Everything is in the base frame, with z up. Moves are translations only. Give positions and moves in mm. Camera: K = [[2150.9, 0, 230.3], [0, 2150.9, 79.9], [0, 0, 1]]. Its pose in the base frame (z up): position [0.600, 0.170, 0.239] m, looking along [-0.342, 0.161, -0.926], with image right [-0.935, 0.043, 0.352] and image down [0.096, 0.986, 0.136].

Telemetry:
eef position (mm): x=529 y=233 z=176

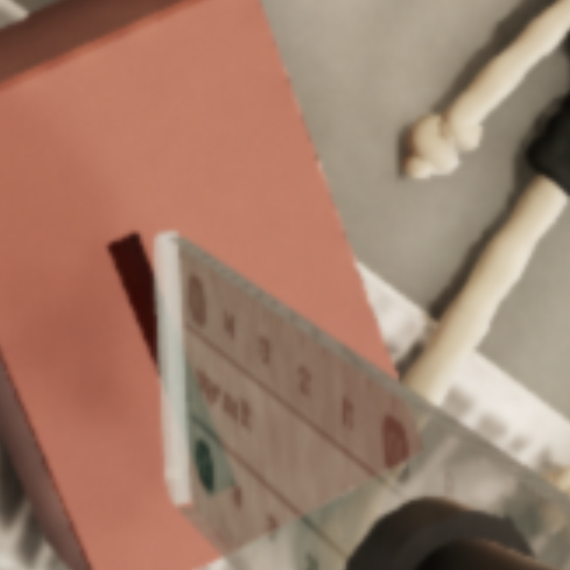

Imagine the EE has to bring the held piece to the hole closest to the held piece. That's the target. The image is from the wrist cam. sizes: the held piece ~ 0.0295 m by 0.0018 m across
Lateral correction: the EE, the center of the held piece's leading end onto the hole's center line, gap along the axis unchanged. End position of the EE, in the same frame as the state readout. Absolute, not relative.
x=527 y=234 z=176
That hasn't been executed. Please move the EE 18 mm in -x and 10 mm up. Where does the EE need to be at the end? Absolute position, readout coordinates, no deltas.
x=511 y=233 z=186
